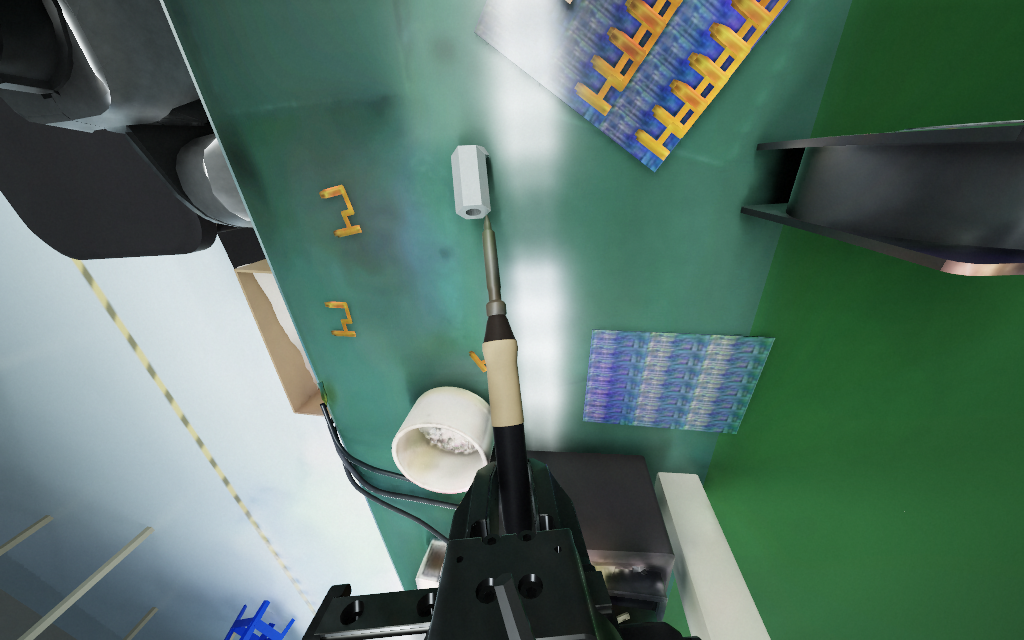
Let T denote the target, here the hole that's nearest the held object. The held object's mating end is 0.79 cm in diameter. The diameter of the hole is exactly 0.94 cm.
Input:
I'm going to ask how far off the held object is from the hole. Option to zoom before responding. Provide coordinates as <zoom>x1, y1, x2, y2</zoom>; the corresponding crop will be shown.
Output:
<zoom>440, 170, 540, 270</zoom>
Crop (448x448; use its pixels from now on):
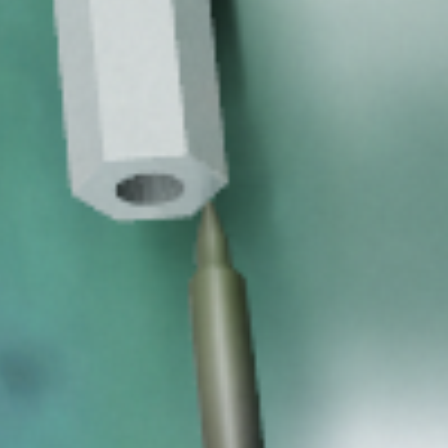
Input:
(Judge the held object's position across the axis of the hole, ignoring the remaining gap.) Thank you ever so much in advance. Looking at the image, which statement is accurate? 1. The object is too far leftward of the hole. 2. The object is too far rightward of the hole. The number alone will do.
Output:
2
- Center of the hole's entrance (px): (150, 189)
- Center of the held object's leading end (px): (208, 203)
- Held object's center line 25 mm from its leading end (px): (226, 375)
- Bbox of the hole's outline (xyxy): [115, 173, 184, 205]
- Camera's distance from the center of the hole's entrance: 20.0 cm
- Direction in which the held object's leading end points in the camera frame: [-0.11, -0.98, 0.19]
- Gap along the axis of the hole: 3 mm
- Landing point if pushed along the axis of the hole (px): (206, 185)
